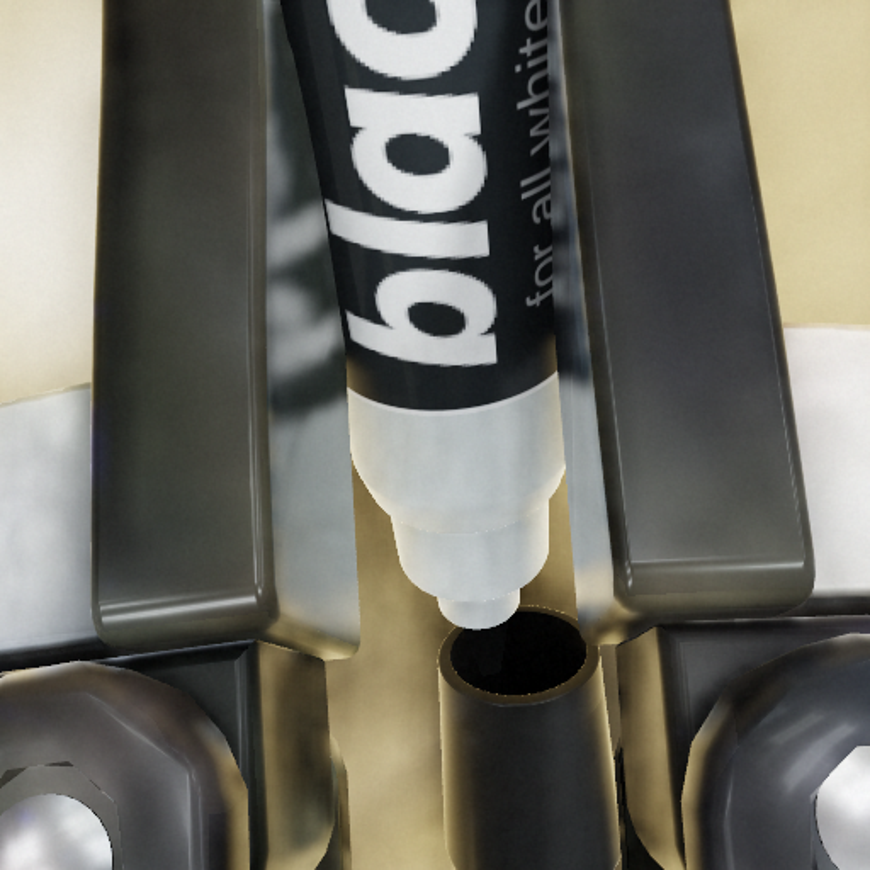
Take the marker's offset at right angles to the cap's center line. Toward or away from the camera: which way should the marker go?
Away from the camera

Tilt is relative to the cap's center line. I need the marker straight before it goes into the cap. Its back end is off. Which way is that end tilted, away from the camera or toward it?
Toward the camera.

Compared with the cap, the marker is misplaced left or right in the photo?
Left
